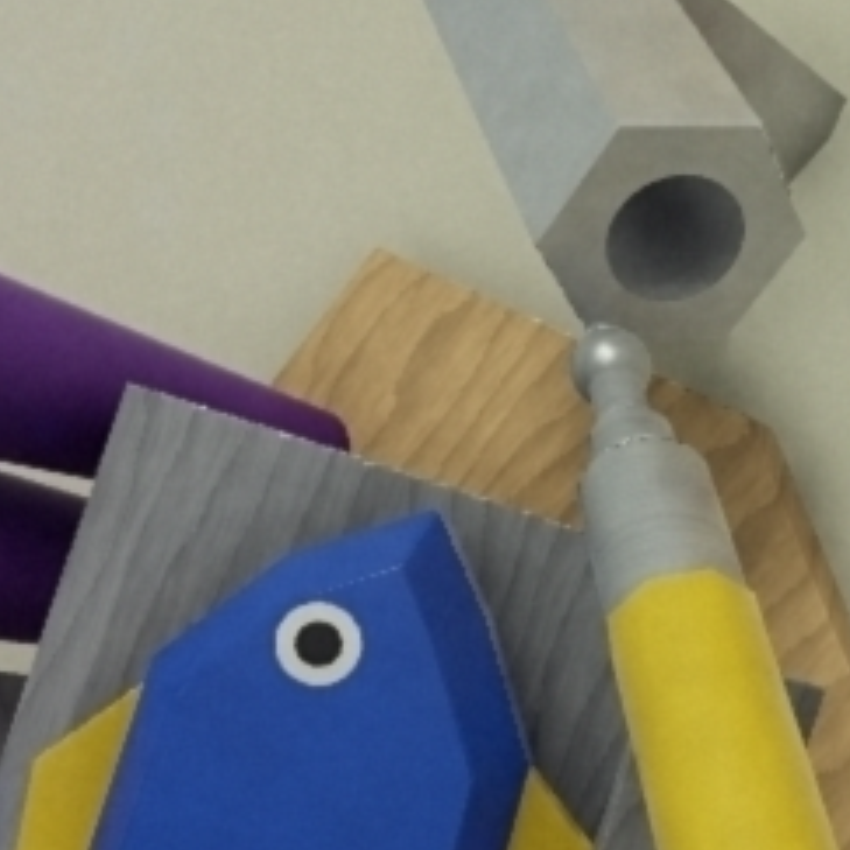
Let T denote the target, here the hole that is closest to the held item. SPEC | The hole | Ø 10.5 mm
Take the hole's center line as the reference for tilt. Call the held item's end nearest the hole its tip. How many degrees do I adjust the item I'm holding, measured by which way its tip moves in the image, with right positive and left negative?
-6°
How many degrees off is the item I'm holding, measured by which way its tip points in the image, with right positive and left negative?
6°
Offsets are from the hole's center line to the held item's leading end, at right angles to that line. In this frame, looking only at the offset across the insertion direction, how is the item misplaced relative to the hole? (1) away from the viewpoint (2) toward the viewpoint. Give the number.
1
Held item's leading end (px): (599, 330)
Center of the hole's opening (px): (676, 239)
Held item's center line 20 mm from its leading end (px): (650, 512)
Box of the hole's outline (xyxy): [606, 174, 744, 301]
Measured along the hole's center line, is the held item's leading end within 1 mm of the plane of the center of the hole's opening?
Yes
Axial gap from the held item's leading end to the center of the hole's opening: 0.3 mm
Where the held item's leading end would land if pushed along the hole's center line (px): (598, 328)
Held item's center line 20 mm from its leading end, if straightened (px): (680, 501)
